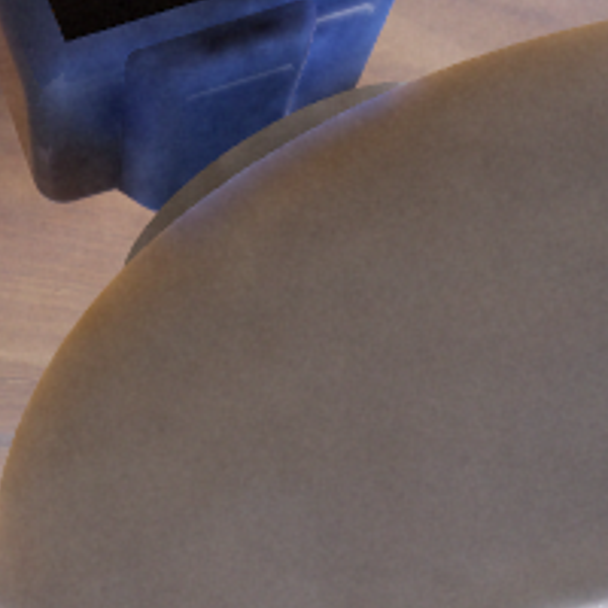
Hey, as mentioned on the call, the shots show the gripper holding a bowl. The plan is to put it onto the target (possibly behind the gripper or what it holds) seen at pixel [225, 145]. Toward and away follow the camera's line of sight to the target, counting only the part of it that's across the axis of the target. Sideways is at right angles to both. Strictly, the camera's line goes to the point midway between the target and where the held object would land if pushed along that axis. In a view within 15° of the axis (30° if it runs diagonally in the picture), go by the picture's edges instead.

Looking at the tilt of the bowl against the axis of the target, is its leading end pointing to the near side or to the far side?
near side
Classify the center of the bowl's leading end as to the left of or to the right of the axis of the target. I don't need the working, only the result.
right
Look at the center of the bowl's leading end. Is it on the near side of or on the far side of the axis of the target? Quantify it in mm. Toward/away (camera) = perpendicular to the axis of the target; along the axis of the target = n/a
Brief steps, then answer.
Leading end at (270, 218), target at (225, 145)
Gap along the axis ≈ 15.1 mm
Pushed straight on, it lands at (237, 157)
Its miss has a component of 16.8 px to the far side
Scale that way ≈ 3.36 px/mm
Offset = 16.8 / 3.36 = 5.0 mm
Answer: 5.0 mm to the far side
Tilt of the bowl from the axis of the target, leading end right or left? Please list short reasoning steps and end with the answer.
Leading end at (270, 218)
50 mm back along its center line: (422, 477)
If it were straight, that would be at (410, 476)
The difference has a component of 10.7 px right
At about 7.91 px/mm, that's 10.7 / 7.91 = 1.4 mm
Its rear end leans asin(1.4 / 50) = 2° that way, so its leading end points left
Answer: left
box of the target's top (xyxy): [157, 51, 312, 218]
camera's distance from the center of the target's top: 14.0 cm
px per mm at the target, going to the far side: 3.5
